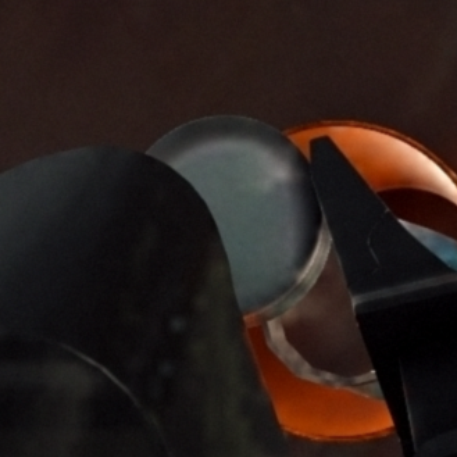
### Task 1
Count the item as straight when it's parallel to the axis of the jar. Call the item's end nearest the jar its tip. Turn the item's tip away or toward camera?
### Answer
toward
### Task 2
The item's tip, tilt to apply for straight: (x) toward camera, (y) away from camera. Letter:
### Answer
x
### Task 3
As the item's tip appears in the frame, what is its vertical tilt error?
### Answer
Tip tilted down
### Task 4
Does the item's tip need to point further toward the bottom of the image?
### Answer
No
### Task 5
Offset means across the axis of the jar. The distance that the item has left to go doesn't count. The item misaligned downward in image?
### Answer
No
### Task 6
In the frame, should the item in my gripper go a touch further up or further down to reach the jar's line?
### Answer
down
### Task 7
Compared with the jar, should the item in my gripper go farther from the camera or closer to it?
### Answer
It should go closer to the camera.
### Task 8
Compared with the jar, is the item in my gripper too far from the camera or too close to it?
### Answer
It's too far from the camera.
